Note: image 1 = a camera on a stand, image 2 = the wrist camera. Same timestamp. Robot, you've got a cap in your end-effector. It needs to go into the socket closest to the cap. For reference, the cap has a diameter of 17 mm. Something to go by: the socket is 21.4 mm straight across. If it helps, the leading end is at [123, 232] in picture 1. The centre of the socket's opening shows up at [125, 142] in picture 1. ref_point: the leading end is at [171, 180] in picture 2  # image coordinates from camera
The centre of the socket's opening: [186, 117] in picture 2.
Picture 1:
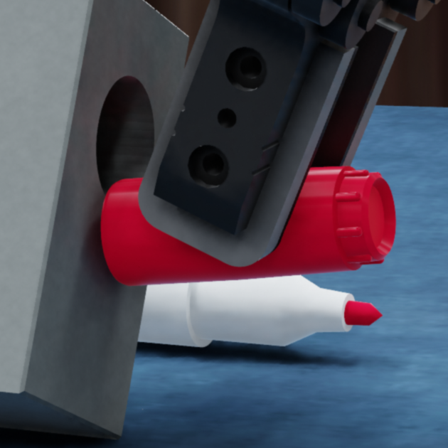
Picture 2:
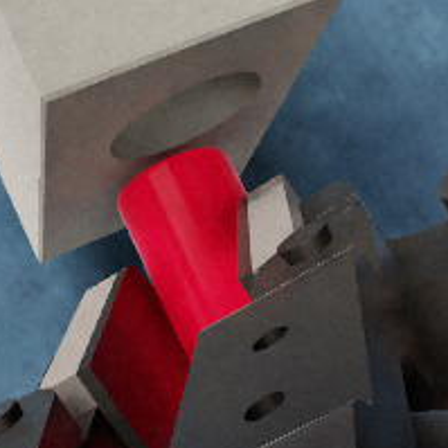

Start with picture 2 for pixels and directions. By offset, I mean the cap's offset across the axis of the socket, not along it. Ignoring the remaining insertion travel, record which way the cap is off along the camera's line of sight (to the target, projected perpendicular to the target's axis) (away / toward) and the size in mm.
Away, 14 mm

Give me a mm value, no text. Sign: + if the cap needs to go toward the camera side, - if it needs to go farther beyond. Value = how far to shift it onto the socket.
14

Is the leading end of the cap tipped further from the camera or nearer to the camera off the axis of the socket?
Further

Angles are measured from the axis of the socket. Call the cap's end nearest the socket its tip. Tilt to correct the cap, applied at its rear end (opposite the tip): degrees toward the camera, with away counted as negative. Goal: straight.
-7°
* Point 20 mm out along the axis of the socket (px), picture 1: [240, 149]
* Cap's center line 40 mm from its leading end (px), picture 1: [359, 217]
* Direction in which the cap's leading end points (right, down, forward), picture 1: [-0.91, 0.05, 0.42]
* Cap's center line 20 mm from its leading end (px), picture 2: [233, 306]
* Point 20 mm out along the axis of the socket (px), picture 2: [257, 257]
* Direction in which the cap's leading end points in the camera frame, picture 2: [-0.40, -0.84, 0.36]
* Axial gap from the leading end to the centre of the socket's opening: 3 mm
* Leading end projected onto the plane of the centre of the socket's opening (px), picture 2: [162, 161]
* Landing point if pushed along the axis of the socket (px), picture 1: [106, 231]
